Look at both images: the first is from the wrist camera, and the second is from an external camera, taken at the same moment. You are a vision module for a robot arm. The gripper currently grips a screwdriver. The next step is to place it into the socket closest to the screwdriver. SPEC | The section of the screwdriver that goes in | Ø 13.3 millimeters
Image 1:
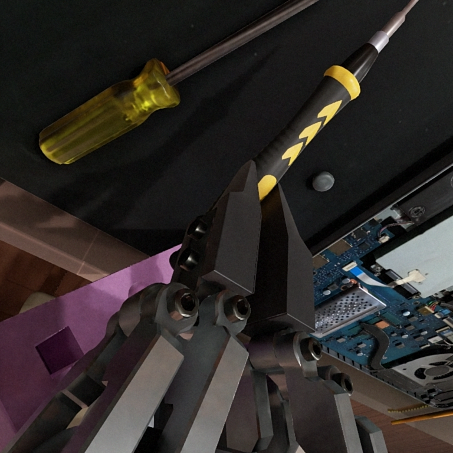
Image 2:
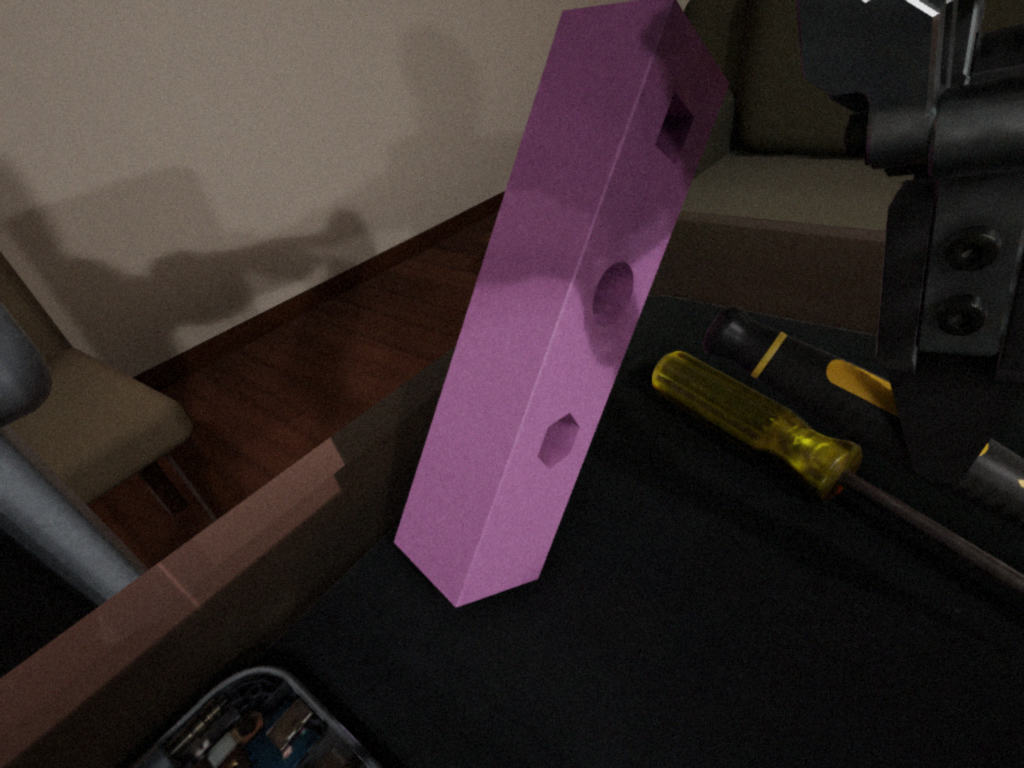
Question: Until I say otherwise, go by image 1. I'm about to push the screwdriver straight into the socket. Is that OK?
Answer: Not yet. Swing the screwdriver's back end 16° toward the bottom of the picture and 11° nearer to the camera, pivoting on its leading end. Move the screwdriver 3.9 mm toward the bottom of the picture. Then push it straight in.
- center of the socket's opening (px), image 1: (144, 299)
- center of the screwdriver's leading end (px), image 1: (178, 268)
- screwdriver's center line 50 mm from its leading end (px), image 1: (255, 181)
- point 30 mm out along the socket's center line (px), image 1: (188, 273)
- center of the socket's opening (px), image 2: (613, 295)
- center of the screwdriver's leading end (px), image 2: (713, 324)
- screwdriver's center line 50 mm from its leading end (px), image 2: (929, 444)
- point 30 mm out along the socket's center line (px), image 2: (717, 327)
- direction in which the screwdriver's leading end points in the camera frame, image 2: [-0.77, -0.54, 0.35]
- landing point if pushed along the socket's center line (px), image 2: (621, 296)
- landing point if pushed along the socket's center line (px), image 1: (139, 292)
